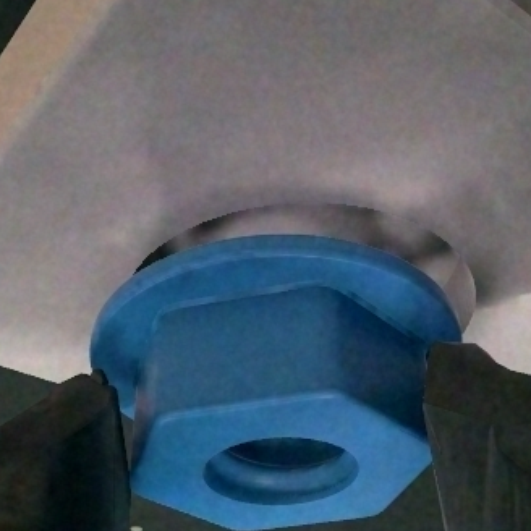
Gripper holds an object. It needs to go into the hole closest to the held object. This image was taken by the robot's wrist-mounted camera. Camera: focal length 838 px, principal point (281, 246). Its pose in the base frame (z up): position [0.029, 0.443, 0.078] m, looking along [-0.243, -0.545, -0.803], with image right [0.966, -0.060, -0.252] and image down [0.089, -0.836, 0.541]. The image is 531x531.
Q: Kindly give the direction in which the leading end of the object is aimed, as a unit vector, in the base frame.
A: [-0.26, 0.29, -0.92]

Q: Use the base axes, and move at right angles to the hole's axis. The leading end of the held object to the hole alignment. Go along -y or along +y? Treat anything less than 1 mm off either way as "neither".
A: -y

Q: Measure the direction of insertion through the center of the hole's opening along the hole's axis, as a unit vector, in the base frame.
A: [-0.26, 0.31, -0.91]

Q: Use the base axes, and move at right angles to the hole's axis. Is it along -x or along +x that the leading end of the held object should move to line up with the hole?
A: +x

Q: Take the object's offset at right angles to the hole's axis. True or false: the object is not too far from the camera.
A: True

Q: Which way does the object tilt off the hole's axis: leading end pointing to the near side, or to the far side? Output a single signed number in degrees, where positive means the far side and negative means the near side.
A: 1
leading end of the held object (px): (276, 348)
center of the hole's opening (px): (299, 319)
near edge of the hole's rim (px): (295, 203)
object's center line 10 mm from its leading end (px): (280, 446)
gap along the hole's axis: 5.2 mm
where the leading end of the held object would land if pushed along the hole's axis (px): (274, 303)
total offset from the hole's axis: 3.8 mm
